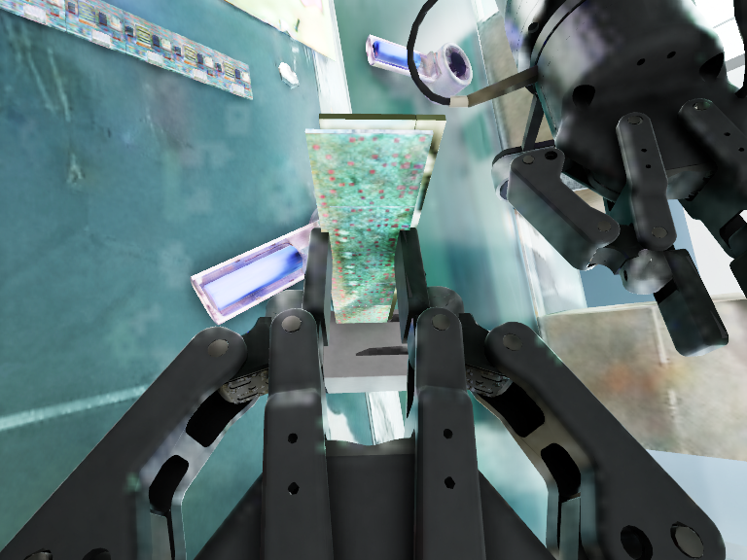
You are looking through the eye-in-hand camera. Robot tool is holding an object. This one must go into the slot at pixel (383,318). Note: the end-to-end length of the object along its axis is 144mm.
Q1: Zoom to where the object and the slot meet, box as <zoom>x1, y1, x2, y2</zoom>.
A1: <zoom>290, 200, 430, 340</zoom>
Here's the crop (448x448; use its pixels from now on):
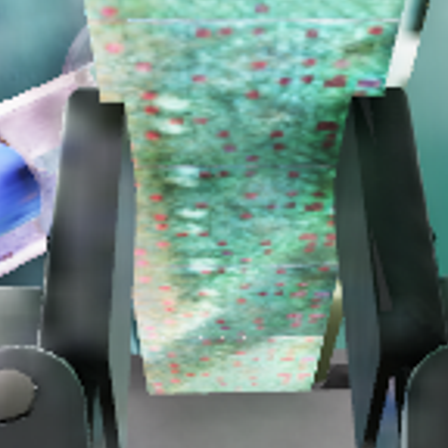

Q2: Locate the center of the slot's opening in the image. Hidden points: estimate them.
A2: (299, 377)

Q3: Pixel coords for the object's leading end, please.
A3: (237, 382)

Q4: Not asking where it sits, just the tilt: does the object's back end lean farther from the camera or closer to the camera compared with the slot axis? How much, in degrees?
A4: 1° closer

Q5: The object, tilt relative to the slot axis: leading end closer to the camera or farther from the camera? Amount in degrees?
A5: 1° farther

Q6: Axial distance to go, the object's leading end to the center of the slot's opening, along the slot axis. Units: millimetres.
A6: 0 mm

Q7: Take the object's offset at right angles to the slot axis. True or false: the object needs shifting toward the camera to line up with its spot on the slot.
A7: False

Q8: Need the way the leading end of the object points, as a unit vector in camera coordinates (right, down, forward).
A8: [-0.04, 0.43, 0.90]

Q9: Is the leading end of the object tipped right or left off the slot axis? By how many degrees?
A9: 0°

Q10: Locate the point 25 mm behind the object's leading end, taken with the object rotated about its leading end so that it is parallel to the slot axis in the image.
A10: (240, 331)

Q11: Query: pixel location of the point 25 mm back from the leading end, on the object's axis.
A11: (240, 334)
